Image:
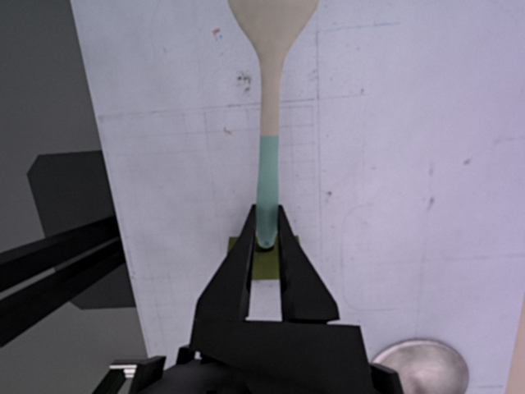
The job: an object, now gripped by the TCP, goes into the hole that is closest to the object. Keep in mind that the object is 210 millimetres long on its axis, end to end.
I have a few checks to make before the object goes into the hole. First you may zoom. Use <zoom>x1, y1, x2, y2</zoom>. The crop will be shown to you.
<zoom>210, 190, 310, 290</zoom>
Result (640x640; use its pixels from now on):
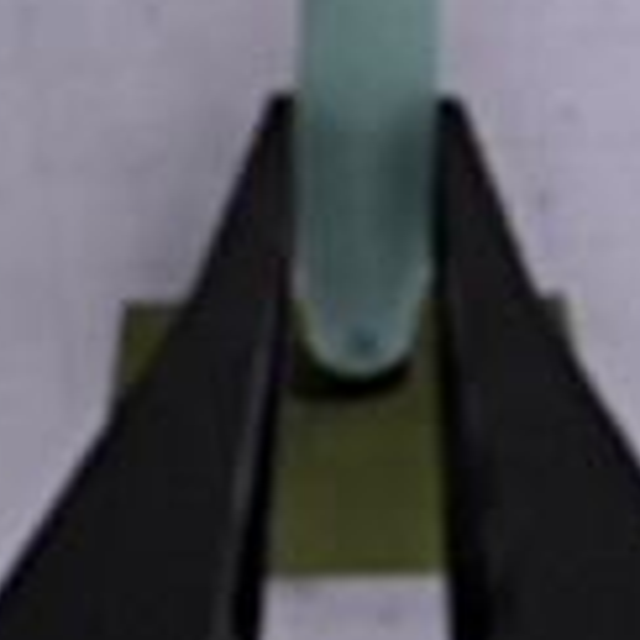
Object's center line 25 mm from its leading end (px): [362, 252]
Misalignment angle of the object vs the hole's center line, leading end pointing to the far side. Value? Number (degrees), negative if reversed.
+1
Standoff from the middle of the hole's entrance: 7 mm
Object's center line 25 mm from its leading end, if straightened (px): [363, 249]
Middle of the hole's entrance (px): [337, 369]
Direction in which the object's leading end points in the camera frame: [-0.01, 0.79, 0.61]
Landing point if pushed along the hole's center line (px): [357, 395]
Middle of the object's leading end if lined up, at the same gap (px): [337, 341]
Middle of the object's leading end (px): [358, 366]
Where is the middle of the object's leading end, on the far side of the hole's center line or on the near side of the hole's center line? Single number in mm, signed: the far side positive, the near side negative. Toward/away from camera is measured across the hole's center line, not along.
-5
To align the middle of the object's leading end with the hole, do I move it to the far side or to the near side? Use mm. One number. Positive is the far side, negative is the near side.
+5
